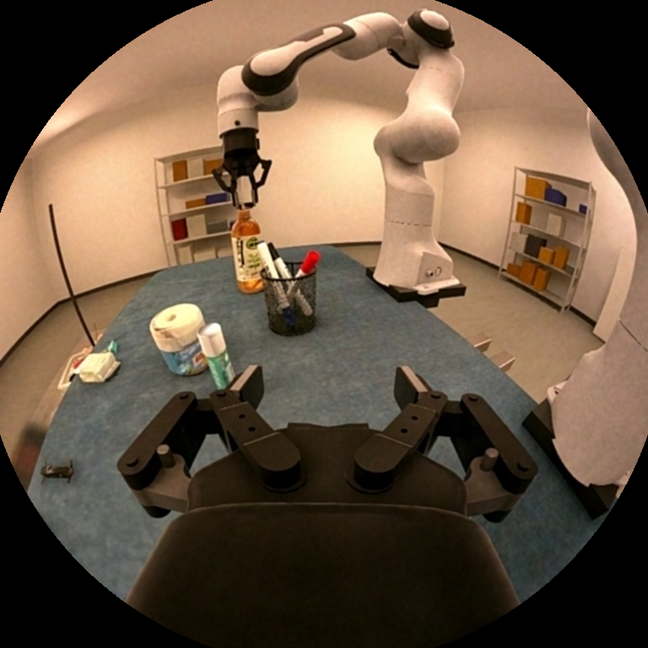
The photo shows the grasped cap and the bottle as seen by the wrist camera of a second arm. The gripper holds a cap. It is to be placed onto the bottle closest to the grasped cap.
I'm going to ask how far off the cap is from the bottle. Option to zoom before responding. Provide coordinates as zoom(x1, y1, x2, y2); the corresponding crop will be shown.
zoom(200, 160, 300, 260)
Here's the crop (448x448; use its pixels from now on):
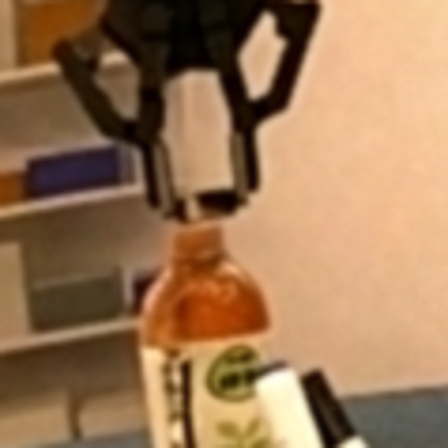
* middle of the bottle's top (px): (196, 228)
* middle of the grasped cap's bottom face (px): (208, 220)
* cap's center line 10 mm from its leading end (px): (205, 201)
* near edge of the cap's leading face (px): (208, 218)
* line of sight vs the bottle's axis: 87.3°
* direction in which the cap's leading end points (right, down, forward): [0.10, 0.89, 0.45]
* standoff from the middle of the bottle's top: 2.4 mm
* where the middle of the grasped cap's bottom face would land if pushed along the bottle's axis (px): (208, 225)
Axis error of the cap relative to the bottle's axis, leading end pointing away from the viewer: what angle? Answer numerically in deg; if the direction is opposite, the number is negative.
-6.0
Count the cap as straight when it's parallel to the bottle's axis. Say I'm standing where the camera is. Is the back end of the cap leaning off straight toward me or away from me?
Away
